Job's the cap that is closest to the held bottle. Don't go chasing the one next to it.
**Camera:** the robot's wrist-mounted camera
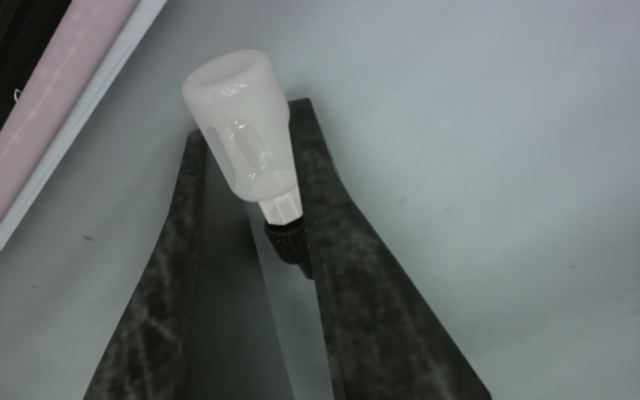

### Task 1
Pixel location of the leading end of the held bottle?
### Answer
(285, 209)
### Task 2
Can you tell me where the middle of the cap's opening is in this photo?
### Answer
(289, 216)
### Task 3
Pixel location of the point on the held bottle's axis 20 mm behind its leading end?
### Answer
(258, 148)
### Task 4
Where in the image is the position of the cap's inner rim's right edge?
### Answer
(310, 205)
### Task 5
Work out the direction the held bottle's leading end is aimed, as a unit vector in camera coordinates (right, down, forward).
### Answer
[0.29, 0.75, 0.59]
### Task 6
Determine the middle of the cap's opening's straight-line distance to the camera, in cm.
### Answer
13.5 cm
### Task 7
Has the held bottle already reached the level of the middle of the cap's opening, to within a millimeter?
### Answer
no
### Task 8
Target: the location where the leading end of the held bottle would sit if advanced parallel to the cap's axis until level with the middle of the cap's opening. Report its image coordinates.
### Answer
(294, 227)
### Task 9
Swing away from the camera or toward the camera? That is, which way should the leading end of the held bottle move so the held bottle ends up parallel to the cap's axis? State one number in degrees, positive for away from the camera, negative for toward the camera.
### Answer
-2.7
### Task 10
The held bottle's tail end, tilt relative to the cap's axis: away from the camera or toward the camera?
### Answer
toward
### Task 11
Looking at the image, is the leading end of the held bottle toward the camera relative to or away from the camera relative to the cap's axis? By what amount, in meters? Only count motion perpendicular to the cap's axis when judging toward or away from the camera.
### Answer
toward, 0.0063 m
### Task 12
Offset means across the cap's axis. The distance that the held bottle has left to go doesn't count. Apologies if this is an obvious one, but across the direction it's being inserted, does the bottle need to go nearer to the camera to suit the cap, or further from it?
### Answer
further
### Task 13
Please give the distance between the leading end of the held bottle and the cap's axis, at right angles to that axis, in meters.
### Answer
0.0063 m
